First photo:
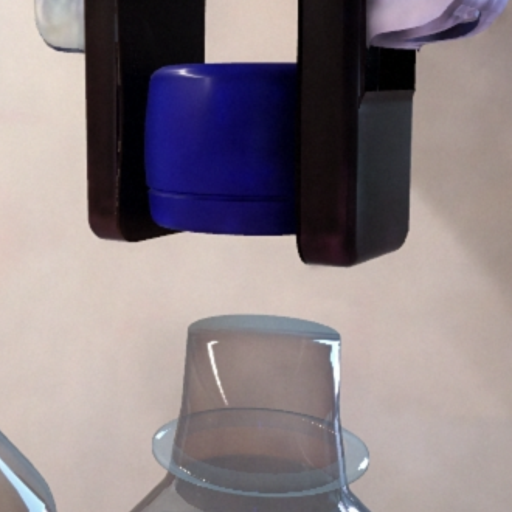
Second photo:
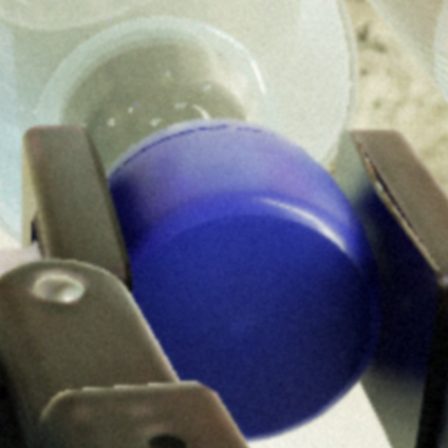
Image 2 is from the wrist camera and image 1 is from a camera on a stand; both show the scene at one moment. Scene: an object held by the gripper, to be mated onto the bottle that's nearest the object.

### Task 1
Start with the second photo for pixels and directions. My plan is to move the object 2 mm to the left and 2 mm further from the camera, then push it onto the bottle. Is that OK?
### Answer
Yes. It's already straight, so go ahead.
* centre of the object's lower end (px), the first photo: (249, 222)
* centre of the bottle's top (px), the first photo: (263, 331)
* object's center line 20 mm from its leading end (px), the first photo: (254, 79)
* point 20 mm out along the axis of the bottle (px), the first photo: (269, 198)
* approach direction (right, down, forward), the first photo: [-0.01, 0.97, 0.23]
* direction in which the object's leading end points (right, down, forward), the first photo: [0.00, 0.97, 0.23]
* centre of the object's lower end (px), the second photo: (207, 232)
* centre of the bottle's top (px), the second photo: (175, 193)
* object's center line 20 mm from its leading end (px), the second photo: (238, 321)
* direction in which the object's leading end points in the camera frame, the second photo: [0.01, -0.41, 0.91]
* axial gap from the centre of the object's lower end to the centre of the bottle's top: 17 mm
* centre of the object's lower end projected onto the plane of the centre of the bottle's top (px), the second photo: (187, 171)
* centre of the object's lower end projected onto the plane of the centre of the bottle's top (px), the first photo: (245, 334)
